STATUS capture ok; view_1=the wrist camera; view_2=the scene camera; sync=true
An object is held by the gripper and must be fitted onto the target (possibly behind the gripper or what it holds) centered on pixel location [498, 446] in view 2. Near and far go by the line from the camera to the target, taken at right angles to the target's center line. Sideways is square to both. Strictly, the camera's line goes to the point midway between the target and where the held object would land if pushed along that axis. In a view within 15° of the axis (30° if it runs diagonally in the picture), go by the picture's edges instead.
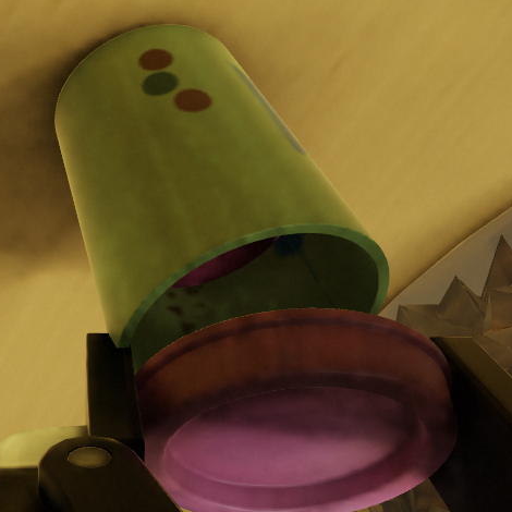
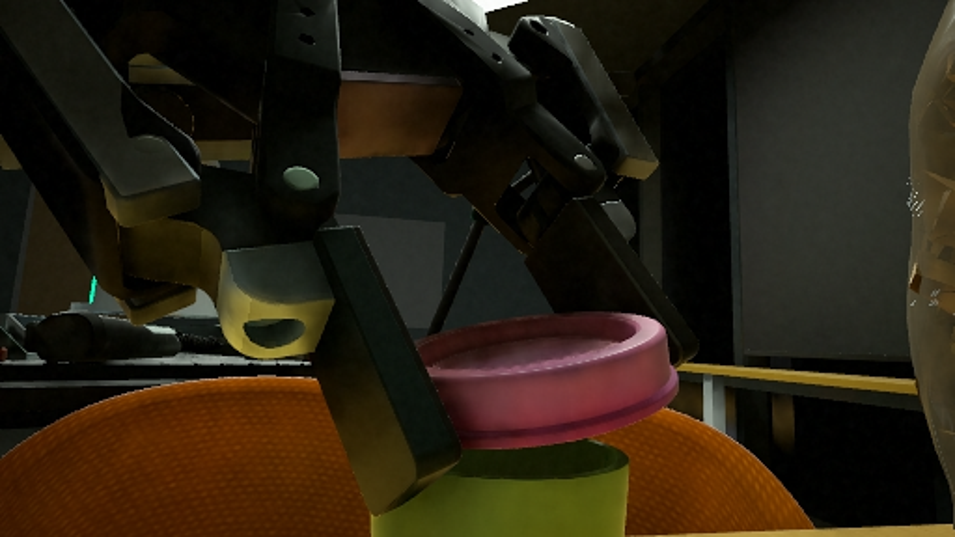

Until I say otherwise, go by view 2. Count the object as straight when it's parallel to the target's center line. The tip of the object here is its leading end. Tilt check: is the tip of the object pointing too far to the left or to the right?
right

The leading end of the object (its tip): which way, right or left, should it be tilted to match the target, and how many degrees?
Left, 9°

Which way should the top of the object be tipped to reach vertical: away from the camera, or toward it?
away

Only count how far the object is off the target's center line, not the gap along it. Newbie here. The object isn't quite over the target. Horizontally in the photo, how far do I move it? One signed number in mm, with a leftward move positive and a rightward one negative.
+5.0 mm

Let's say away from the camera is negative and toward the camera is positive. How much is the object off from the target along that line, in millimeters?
+3.6 mm

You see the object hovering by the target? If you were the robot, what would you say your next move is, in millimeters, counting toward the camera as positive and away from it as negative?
-3.6 mm

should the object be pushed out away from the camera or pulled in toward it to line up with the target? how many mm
pushed out away from the camera, 3.6 mm
